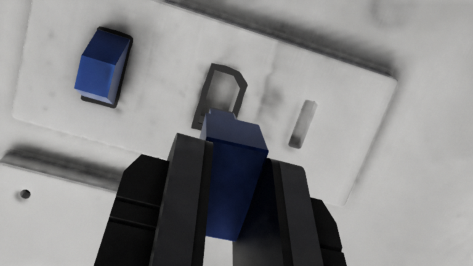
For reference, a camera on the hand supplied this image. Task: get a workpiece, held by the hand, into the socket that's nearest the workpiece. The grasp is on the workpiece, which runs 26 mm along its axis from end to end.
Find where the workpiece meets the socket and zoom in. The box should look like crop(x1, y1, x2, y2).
crop(110, 30, 310, 230)
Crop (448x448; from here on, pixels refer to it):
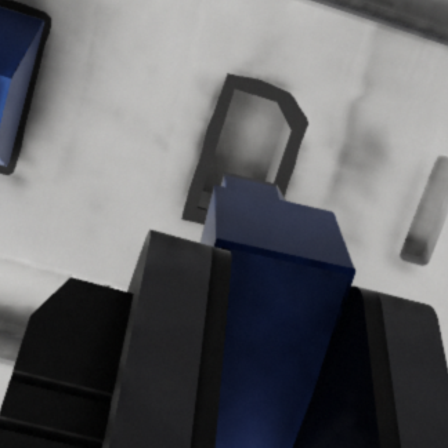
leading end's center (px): (244, 254)
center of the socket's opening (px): (247, 159)
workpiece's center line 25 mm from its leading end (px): (255, 362)
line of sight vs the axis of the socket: 14°
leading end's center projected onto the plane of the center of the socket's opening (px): (235, 172)
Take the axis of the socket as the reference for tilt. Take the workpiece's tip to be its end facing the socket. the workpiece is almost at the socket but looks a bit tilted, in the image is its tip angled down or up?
its tip is angled up.
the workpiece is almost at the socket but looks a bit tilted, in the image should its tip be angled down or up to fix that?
its tip should be angled down.
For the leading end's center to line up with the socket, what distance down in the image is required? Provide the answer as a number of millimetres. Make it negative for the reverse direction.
-2.0
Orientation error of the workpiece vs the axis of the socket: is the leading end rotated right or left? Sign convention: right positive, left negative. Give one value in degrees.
0
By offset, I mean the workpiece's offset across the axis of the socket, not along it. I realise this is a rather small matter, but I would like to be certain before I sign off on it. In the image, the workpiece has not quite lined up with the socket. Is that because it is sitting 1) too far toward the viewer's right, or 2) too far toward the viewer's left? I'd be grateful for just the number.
2
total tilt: 2°
